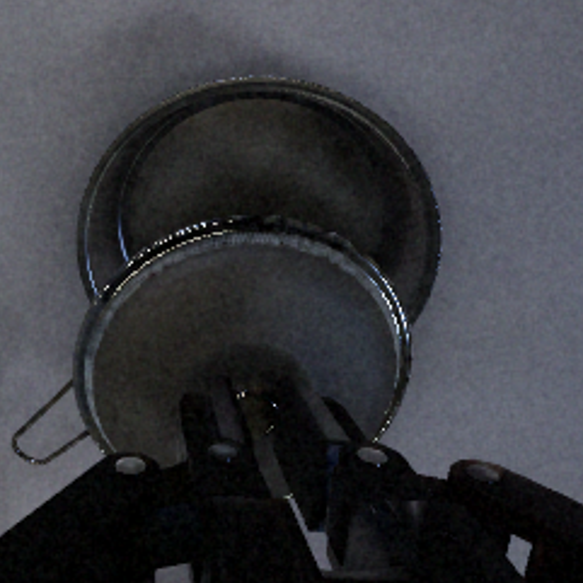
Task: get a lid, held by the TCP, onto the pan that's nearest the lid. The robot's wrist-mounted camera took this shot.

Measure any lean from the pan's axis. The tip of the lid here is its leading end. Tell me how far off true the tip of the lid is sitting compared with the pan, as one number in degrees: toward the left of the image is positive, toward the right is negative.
11°
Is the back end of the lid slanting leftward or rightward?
It slants rightward.
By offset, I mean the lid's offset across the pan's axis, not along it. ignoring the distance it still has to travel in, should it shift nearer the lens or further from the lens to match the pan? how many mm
nearer the lens, 30.0 mm
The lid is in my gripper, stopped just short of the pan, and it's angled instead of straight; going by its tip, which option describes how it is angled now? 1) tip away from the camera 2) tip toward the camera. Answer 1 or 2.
1
